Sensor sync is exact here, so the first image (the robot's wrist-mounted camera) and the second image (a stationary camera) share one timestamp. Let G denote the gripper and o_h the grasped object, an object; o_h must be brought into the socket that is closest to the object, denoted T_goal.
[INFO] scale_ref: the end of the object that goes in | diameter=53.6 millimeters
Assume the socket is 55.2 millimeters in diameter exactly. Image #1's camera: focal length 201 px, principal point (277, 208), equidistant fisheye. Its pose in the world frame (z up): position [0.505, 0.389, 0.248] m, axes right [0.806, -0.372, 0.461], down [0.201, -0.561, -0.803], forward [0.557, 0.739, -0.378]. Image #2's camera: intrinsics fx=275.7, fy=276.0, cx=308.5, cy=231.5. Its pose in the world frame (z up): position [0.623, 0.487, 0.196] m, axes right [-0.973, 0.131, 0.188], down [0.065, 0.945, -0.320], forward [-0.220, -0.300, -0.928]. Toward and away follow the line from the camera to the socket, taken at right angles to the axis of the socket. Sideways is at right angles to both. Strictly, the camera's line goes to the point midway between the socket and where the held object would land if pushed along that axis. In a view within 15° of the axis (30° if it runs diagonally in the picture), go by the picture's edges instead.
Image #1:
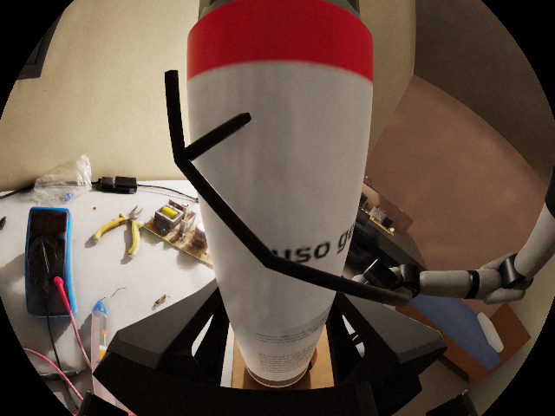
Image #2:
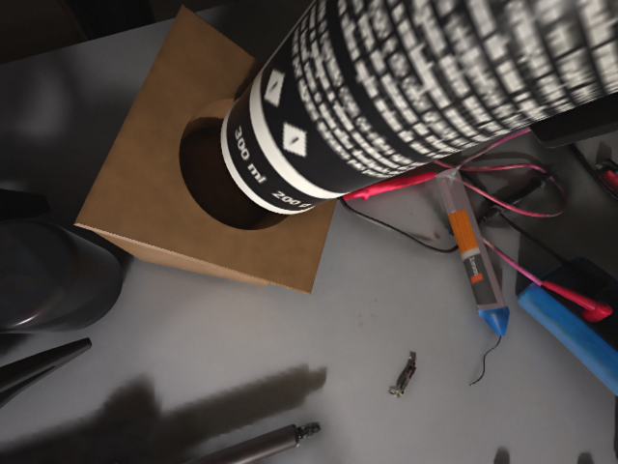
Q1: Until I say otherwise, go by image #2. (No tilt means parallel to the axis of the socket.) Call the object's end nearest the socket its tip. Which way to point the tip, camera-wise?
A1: Away from the camera.
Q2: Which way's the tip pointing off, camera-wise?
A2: Toward the camera.
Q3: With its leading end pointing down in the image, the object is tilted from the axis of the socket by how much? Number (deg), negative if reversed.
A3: +3
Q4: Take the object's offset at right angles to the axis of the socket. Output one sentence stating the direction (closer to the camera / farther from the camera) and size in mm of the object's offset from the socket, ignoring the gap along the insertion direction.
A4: The object is 13.1 mm farther from the camera.
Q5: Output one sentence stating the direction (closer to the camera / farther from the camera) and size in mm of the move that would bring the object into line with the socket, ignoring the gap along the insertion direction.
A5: Move it 13.1 mm closer to the camera.
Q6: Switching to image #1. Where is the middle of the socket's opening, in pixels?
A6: (286, 352)
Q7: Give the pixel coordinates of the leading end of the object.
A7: (277, 359)
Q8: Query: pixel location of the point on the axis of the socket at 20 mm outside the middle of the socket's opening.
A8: (288, 341)
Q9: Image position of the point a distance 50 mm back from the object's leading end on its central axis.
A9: (277, 336)
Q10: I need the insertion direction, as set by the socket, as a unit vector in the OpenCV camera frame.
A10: [-0.03, 0.95, 0.31]
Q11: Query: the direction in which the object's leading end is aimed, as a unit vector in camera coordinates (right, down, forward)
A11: [-0.01, 0.89, 0.46]
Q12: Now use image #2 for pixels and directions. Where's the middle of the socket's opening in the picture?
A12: (250, 165)
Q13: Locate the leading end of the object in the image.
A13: (280, 154)
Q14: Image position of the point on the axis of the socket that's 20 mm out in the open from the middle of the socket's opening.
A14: (270, 152)
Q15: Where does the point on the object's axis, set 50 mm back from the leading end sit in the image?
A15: (369, 89)
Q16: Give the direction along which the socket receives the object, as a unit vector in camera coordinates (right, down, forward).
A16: [-0.54, 0.03, 0.84]
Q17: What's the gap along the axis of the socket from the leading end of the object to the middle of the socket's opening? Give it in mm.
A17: 4.1 mm
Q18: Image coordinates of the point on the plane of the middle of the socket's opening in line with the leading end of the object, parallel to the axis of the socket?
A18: (276, 157)
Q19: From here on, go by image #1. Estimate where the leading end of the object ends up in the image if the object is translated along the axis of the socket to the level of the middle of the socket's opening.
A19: (277, 361)
